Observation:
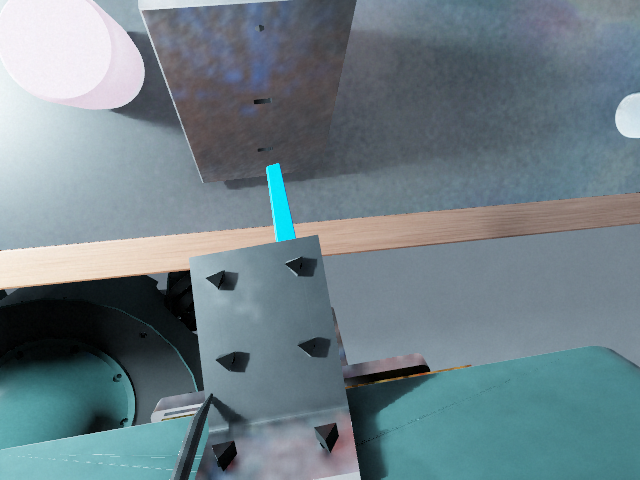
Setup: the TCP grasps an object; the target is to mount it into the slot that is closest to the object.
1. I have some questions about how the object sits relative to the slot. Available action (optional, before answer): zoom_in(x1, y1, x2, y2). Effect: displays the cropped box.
zoom_in(170, 60, 370, 260)
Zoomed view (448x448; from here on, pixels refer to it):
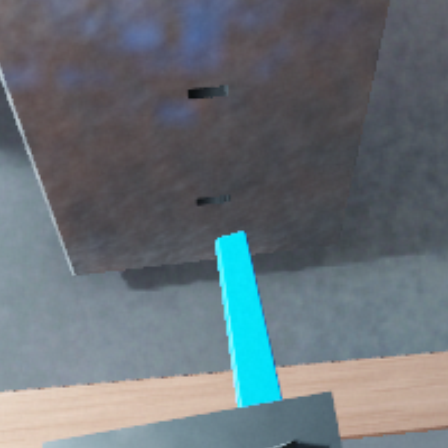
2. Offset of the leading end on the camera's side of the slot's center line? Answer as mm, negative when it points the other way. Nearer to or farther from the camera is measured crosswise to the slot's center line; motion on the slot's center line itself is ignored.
-4
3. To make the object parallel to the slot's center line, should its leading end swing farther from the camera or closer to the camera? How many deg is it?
Farther, 6°
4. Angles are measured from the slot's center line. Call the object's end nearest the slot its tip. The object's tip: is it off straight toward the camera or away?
Toward, by 6°.
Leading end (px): [230, 234]
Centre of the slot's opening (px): [208, 92]
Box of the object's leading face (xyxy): [214, 230, 245, 237]
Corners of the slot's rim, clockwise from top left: [187, 89], [229, 85], [229, 95], [188, 99]
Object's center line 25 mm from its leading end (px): [252, 356]
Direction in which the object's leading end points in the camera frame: [-0.19, -0.97, 0.18]
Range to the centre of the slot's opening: 21.5 cm
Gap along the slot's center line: 30 mm
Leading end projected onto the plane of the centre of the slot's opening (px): [209, 103]
